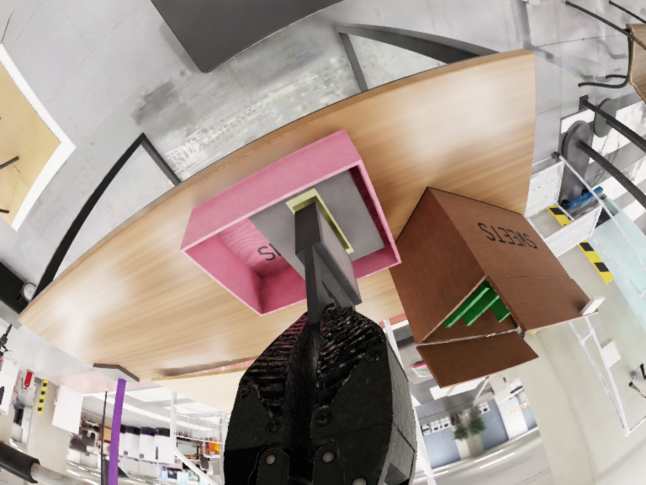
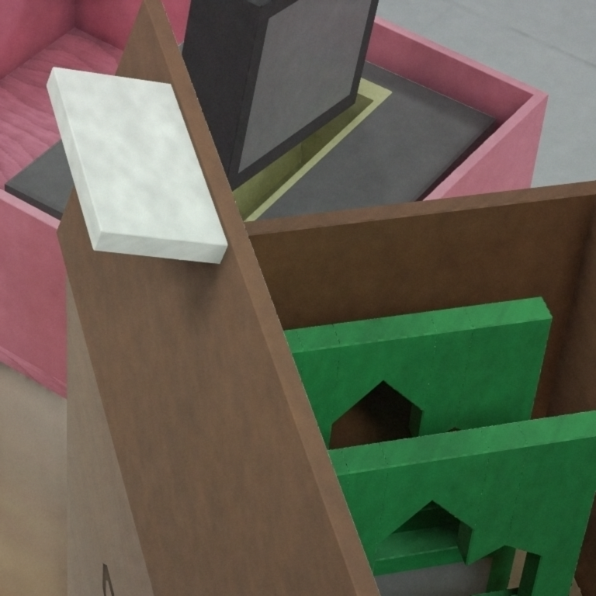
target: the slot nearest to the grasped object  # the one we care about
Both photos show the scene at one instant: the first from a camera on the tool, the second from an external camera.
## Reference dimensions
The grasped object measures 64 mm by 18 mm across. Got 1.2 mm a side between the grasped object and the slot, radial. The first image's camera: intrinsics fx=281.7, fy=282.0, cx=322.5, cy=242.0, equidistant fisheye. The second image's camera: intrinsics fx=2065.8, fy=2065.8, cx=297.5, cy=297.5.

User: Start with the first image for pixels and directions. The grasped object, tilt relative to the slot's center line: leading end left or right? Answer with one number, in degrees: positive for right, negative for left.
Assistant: 1

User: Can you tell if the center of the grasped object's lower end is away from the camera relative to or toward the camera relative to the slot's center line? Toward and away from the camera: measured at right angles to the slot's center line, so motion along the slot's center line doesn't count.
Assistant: Away

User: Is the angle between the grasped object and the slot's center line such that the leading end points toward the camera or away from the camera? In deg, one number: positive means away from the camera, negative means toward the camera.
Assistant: 9

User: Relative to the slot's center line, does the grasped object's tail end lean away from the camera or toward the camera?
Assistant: Toward

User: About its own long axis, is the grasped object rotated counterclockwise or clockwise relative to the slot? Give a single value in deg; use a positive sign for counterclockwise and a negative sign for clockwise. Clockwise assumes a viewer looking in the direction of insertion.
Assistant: 1
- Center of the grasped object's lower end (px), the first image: [324, 236]
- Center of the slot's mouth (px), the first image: [323, 229]
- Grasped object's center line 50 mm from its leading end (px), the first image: [331, 279]
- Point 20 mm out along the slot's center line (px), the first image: [326, 246]
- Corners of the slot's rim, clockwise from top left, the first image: [291, 207], [316, 195], [349, 248], [329, 257]
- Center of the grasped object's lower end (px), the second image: [262, 134]
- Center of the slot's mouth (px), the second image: [271, 148]
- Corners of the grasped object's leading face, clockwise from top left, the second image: [161, 168], [297, 76], [355, 104], [223, 199]
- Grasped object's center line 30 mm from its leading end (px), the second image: [283, 30]
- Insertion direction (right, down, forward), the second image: [-0.07, 0.73, 0.68]
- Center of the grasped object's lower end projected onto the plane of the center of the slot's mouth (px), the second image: [260, 152]
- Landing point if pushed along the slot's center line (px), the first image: [323, 232]
